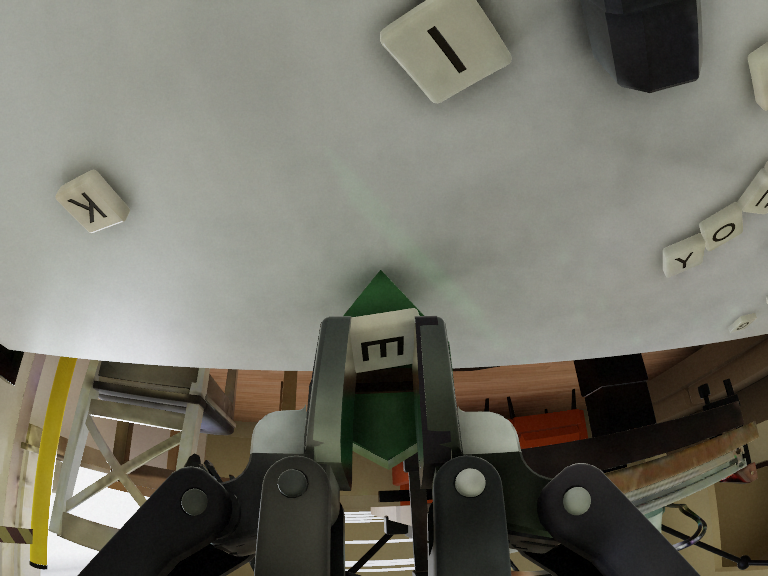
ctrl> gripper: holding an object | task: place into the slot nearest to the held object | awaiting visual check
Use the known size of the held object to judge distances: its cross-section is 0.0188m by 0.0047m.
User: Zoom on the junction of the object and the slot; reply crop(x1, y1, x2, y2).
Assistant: crop(340, 310, 470, 440)
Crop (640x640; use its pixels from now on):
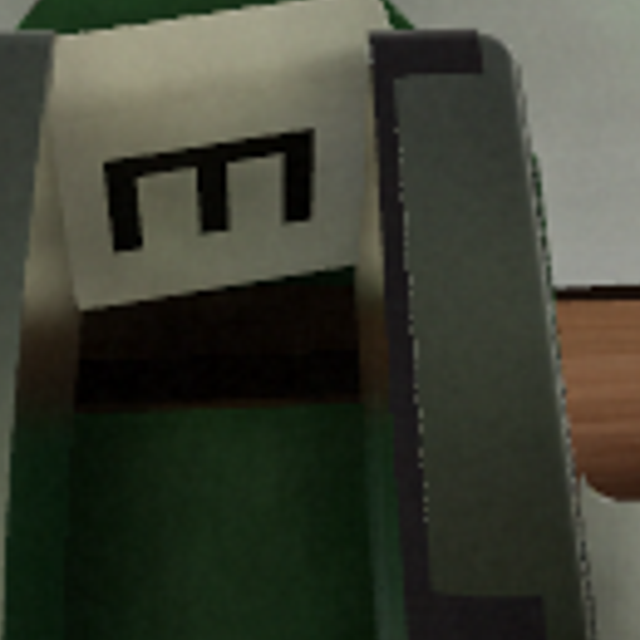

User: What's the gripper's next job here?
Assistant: Tilt the object's back end 14° toward the viewer, pivoting on its leading end. Turn it 9° clockwise, as seen from its back end. Shift the object 4.4 mm toward the viewer. Then slide it straight in.

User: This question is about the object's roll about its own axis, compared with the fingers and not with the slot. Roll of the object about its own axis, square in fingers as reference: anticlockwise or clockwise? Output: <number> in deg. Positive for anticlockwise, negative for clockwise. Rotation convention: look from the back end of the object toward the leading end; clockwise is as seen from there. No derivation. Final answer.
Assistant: 11

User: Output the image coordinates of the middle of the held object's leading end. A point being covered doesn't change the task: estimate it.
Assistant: (221, 260)

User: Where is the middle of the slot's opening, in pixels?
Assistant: (220, 348)

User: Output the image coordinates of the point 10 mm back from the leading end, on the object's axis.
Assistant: (216, 152)

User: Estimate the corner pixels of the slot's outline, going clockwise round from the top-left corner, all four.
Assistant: (44, 302), (392, 289), (400, 392), (43, 406)

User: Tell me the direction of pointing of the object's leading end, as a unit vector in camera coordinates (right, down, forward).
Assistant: [0.03, 0.72, 0.69]

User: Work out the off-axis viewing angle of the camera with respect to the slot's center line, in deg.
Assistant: 18°

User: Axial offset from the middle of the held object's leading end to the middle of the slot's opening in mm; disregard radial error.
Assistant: 2.8 mm

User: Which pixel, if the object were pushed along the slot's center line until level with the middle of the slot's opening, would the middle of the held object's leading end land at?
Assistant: (221, 277)
